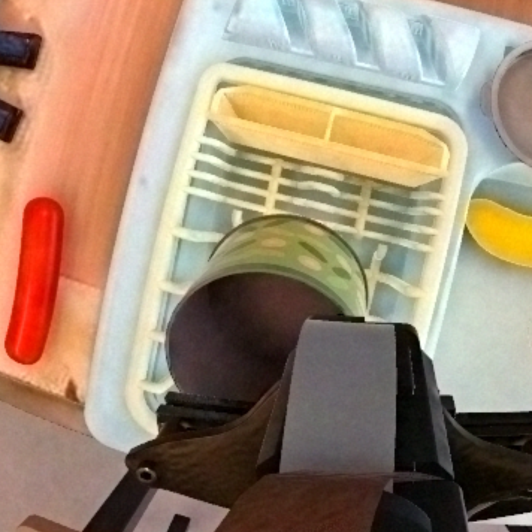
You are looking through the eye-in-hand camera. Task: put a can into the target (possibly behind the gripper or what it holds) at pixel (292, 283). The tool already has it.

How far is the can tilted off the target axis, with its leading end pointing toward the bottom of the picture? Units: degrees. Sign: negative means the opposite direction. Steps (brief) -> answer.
Leading end at (285, 292)
50 mm back along its center line: (265, 354)
If it were straight, that would be at (276, 314)
The difference has a component of 42.3 px toward the bottom of the picture
At about 3.06 px/mm, that's 42.3 / 3.06 = 13.8 mm
Its rear end leans asin(13.8 / 50) = 16° that way, so its leading end points toward the top of the picture
=> -16
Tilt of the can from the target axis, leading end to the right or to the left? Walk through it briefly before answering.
Leading end at (285, 292)
50 mm back along its center line: (265, 354)
If it were straight, that would be at (276, 314)
The difference has a component of 12.0 px to the left
At about 3.17 px/mm, that's 12.0 / 3.17 = 3.8 mm
Its rear end leans asin(3.8 / 50) = 4° that way, so its leading end points to the right
=> right
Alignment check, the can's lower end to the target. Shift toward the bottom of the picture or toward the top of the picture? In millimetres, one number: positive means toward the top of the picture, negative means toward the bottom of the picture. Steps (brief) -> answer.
Leading end at (285, 292), target at (292, 283)
Gap along the axis ≈ 25.6 mm
Pushed straight in, it lands at (288, 285)
Its miss has a component of 1.6 px toward the bottom of the picture
Scale that way ≈ 2.22 px/mm
Offset = 1.6 / 2.22 = 0.7 mm
=> 0.7
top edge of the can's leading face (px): (281, 213)
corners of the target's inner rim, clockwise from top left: (212, 74), (458, 132), (374, 475), (134, 417)
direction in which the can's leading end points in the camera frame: [0.05, -0.16, 0.99]
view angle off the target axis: 7°
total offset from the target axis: 2.0 mm
